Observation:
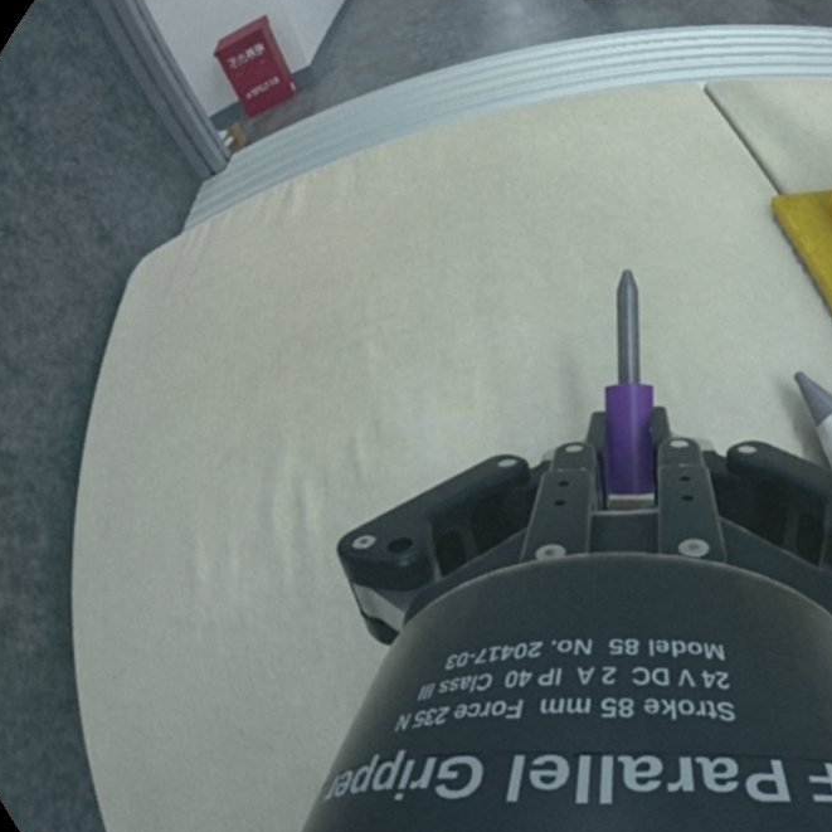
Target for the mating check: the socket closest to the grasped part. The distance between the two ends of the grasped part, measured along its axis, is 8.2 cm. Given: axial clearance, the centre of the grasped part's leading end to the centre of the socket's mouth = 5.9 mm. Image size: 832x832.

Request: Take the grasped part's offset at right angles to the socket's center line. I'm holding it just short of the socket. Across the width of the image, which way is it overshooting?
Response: To the left.

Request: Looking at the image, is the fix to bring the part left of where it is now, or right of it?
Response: The fix is to bring it right.

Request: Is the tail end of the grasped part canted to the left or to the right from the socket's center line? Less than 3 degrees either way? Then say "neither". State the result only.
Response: neither

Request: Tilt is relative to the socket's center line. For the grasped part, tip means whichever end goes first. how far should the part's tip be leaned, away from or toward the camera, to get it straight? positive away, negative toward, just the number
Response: +10°

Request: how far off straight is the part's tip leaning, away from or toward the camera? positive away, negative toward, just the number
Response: -10°
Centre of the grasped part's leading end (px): [631, 493]
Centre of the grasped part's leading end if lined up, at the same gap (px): [669, 493]
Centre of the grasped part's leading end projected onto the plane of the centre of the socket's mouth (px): [631, 509]
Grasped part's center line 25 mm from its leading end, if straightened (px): [631, 423]
